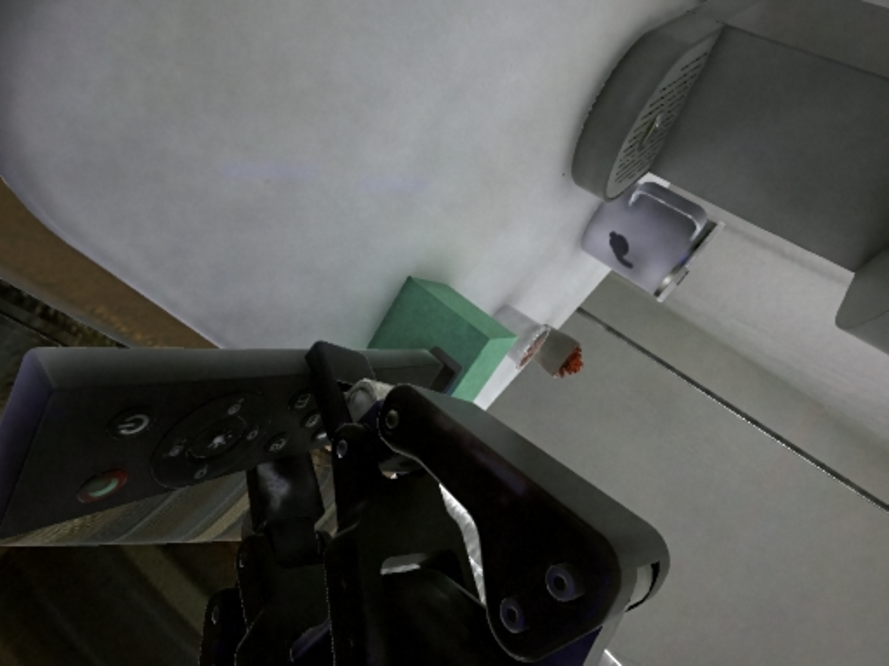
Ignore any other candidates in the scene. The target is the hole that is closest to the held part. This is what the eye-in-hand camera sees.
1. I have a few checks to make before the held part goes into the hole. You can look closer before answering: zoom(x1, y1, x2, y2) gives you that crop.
zoom(150, 210, 500, 560)
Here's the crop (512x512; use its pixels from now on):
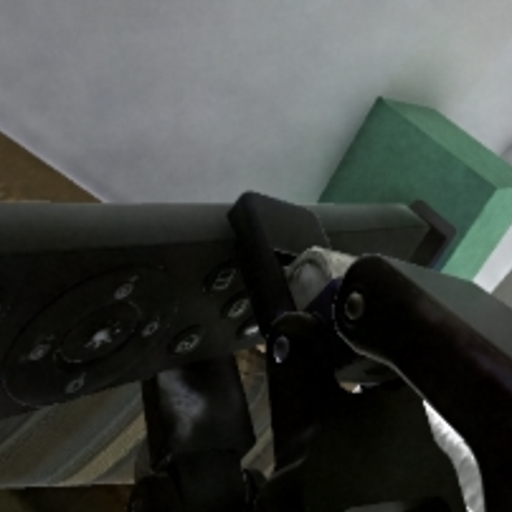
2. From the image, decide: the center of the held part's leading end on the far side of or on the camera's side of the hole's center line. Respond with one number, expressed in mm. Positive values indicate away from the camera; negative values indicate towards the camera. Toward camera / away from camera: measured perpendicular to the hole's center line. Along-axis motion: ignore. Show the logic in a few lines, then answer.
Leading end at x=388, y=255, hole at x=400, y=266
Gap along the axis ≈ 2.0 mm
Pushed straight in, it lands at x=391, y=255
Its miss has a component of 5.5 px away from the camera
Scale that way ≈ 2.36 px/mm
Offset = 5.5 / 2.36 = 2.3 mm
Answer: 2.3
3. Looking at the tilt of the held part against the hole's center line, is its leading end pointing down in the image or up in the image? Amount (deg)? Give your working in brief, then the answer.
Leading end at x=388, y=255
50 mm back along its center line: x=297, y=269
If it were straight, that would be at x=297, y=278
The difference has a component of 9.0 px up in the image
At about 3.52 px/mm, that's 9.0 / 3.52 = 2.6 mm
Its back end leans asin(2.6 / 50) = 3° that way, so its leading end points down in the image
Answer: 3° down
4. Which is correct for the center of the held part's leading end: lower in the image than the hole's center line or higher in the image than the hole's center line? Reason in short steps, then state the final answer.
Leading end at x=388, y=255, hole at x=400, y=266
Gap along the axis ≈ 2.0 mm
Pushed straight in, it lands at x=391, y=255
Its miss has a component of 13.3 px up in the image
Scale that way ≈ 2.78 px/mm
Offset = 13.3 / 2.78 = 4.8 mm
Answer: higher
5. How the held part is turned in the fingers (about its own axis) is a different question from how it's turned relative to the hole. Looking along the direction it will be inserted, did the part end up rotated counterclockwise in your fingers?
Yes
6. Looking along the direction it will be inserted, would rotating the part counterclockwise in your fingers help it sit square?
No
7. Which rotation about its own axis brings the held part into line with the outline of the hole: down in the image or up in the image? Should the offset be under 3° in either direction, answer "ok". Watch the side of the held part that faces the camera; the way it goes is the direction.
ok
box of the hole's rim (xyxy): [356, 207, 447, 325]
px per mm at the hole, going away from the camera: 2.4
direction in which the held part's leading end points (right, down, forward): [0.46, 0.04, 0.89]
